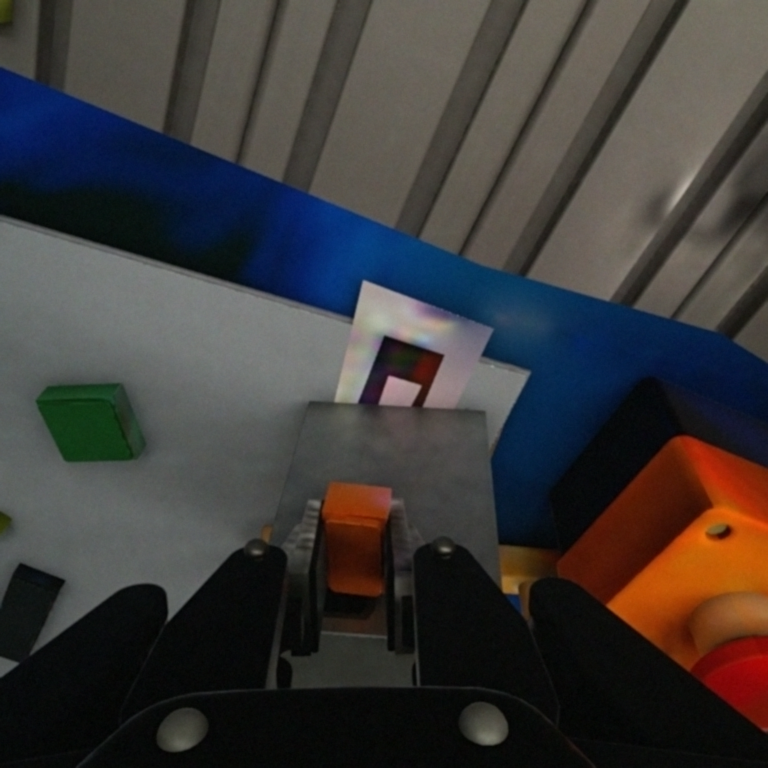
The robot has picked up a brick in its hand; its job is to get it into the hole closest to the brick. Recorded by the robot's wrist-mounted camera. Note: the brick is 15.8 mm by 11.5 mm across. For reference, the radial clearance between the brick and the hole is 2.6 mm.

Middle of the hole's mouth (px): (331, 585)
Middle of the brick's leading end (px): (358, 578)
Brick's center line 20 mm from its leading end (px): (357, 532)
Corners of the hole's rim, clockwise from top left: (300, 559), (371, 564), (366, 614), (288, 608)
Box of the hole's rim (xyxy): [288, 559, 371, 614]
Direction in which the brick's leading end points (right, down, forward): [-0.01, 0.78, 0.62]
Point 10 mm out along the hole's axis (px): (330, 561)
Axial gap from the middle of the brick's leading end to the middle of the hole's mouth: 2.9 mm
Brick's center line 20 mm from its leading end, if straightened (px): (358, 528)
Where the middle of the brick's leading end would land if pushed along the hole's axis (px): (358, 585)

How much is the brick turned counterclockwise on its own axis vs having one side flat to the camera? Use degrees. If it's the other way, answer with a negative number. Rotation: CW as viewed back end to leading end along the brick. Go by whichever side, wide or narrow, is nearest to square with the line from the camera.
-11

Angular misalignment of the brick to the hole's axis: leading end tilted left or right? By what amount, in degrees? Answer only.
1° right

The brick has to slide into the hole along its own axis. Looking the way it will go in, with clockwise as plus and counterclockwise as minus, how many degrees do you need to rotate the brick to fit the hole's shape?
-3°

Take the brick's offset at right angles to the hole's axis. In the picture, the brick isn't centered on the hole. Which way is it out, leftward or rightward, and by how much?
Rightward, 7.5 mm

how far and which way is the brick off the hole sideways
7.5 mm right

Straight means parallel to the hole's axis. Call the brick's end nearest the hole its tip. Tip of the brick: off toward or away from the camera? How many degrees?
Away, 4°

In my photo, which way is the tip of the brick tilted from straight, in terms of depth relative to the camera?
Away from the camera
